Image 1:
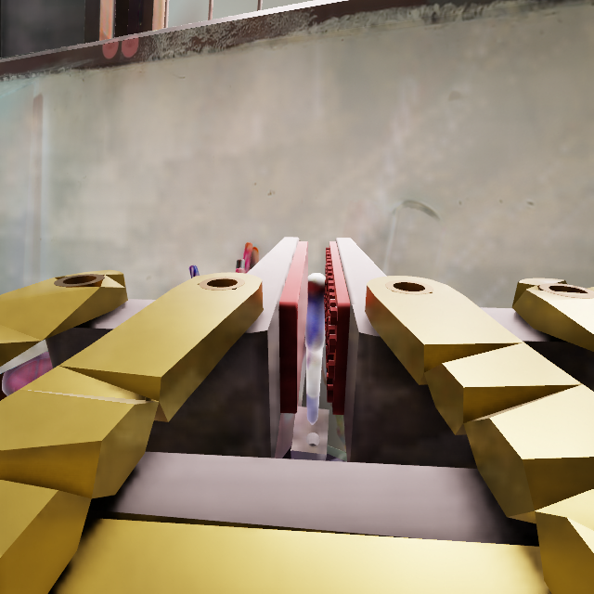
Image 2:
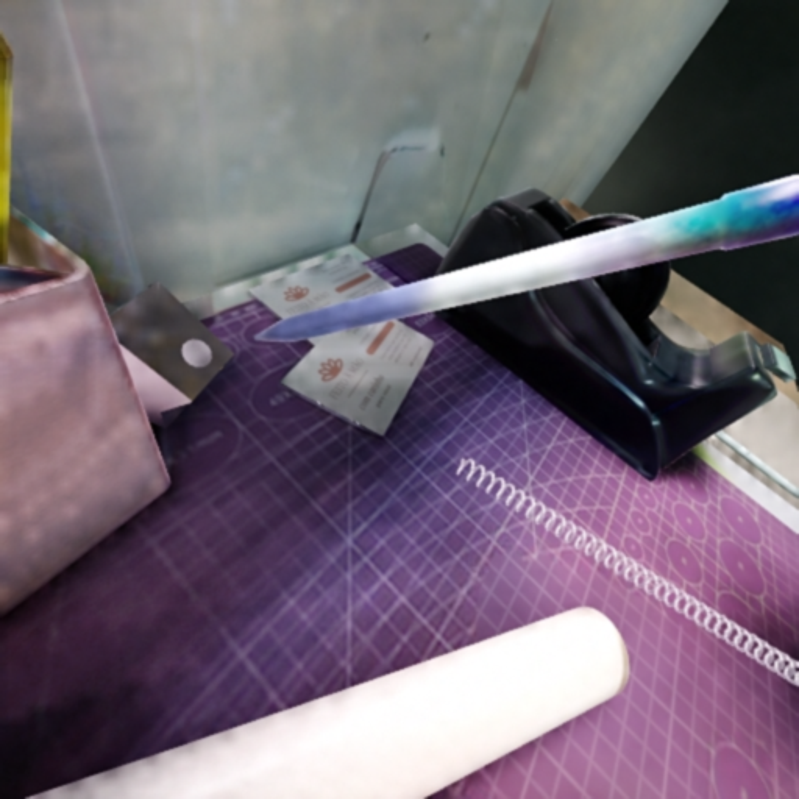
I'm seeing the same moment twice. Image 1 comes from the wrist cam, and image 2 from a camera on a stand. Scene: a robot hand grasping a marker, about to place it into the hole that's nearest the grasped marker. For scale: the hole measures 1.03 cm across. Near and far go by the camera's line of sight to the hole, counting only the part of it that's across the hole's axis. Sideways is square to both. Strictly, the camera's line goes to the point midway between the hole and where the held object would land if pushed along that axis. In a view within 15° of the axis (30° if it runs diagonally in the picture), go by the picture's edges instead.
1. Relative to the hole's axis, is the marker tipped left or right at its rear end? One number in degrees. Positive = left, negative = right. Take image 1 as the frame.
1

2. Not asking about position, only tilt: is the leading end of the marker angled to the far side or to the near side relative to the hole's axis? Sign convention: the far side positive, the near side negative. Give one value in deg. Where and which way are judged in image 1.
6

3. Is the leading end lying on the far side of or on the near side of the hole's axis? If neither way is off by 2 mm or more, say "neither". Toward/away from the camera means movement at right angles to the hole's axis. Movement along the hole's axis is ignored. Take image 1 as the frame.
near side

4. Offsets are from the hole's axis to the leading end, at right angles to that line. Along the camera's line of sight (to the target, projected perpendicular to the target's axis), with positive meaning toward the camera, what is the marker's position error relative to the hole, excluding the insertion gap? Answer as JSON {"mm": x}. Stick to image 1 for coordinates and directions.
{"mm": 3}
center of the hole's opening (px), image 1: x=313, y=439
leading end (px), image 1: x=312, y=423
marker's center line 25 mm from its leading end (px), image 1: x=312, y=411
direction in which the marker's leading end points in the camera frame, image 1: [0.03, 0.60, 0.80]
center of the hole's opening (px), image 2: x=197, y=353
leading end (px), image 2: x=256, y=338
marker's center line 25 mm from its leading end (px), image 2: x=315, y=323
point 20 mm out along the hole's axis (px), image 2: x=226, y=339
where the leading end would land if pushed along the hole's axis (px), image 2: x=201, y=362
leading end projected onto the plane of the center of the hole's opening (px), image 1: x=310, y=443

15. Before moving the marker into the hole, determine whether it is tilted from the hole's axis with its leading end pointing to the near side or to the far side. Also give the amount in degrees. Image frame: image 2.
near side, 1°

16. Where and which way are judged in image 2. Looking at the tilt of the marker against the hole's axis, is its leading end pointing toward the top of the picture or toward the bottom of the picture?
up
